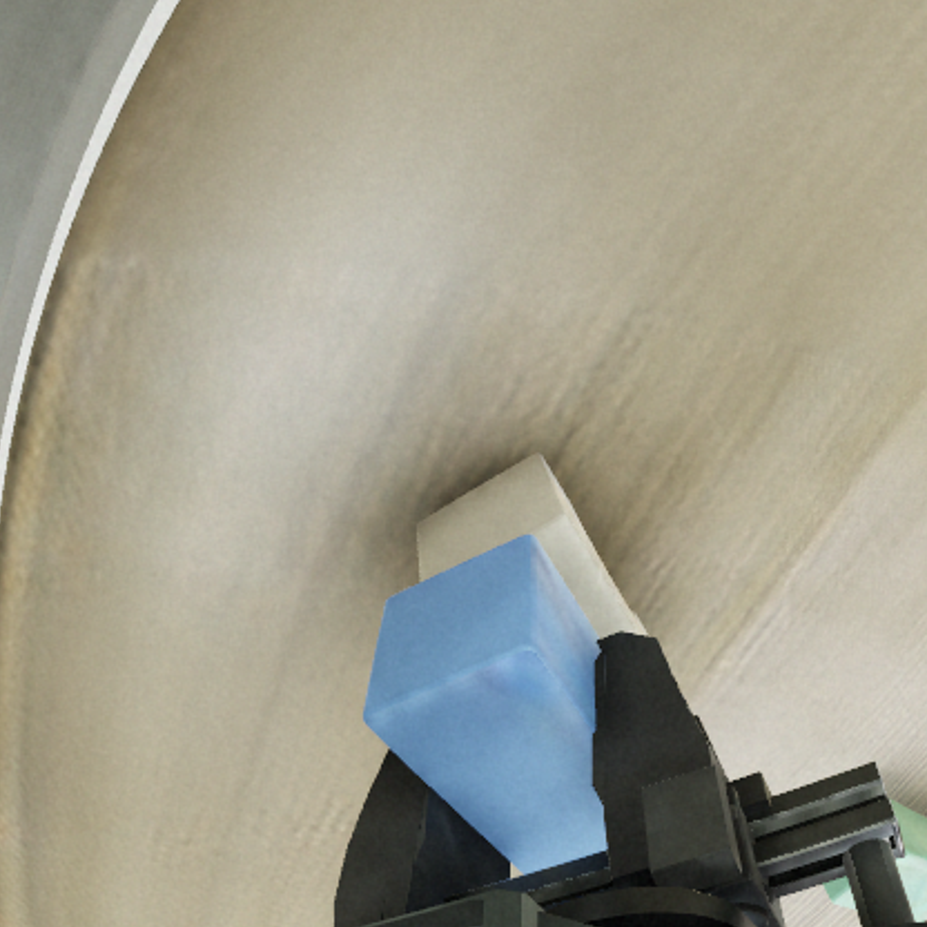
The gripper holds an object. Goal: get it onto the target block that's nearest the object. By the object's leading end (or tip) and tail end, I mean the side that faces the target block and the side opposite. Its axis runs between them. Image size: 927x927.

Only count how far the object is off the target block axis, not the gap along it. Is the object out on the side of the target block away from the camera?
No

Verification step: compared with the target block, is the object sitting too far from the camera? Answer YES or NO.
NO

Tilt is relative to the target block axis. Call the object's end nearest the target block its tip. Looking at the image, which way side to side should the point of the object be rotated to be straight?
Left

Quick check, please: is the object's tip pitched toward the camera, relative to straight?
Yes

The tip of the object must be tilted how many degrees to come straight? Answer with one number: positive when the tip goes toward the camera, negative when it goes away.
-3.2°

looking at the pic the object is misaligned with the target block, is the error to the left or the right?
to the left

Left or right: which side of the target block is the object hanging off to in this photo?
left
